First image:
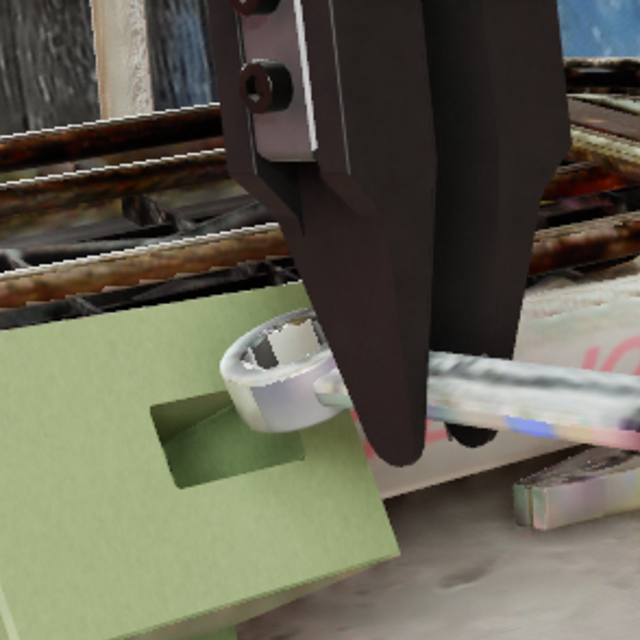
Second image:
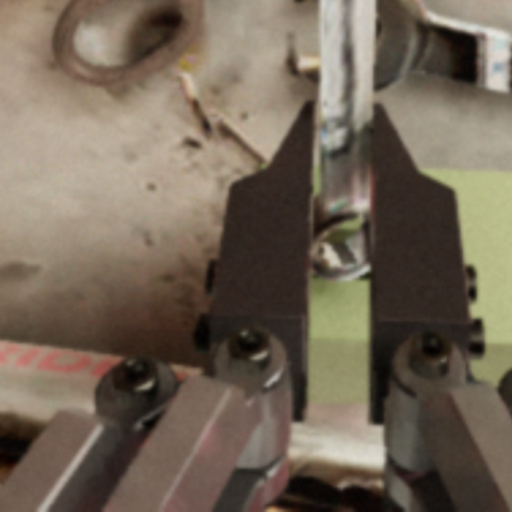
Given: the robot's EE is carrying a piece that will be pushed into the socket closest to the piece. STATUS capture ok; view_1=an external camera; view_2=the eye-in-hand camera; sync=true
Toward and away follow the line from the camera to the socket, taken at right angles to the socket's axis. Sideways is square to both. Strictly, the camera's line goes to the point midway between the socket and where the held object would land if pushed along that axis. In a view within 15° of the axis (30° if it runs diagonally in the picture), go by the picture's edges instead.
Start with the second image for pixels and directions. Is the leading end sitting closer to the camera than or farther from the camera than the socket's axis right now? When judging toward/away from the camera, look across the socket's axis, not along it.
Closer
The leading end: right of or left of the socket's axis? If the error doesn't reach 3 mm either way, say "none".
none
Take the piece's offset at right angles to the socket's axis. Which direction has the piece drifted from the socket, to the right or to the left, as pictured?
It has drifted to the left.
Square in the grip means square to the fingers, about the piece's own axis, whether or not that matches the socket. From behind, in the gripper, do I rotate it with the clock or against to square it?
with
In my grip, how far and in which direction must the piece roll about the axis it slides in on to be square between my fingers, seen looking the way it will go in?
21.5° clockwise
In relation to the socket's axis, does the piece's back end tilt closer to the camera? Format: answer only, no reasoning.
No
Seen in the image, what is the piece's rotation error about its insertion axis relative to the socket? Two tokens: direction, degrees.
anticlockwise 23.4
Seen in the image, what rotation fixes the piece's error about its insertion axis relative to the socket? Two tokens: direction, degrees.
clockwise 23.4
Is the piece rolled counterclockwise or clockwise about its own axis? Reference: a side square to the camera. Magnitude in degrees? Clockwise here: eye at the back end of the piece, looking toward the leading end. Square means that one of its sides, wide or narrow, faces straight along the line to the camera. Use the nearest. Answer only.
Counterclockwise, 20.3°
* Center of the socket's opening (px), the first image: (230, 432)
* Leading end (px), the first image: (250, 362)
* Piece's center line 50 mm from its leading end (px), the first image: (554, 396)
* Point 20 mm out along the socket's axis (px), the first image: (322, 383)
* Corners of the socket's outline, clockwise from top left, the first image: (147, 406), (280, 378), (308, 458), (176, 490)
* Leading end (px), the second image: (343, 267)
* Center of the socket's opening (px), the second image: (347, 253)
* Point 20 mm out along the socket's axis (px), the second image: (347, 208)
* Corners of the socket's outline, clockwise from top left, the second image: (297, 227), (398, 230), (398, 280), (293, 277)
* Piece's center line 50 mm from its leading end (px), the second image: (342, 47)
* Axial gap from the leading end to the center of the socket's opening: 8 mm
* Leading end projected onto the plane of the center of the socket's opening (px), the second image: (343, 284)
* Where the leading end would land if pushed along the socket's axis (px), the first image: (214, 382)
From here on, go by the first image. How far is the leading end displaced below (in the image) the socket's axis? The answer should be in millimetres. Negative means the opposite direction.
-6
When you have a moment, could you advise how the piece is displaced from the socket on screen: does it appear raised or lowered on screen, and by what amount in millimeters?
Raised, 6 mm
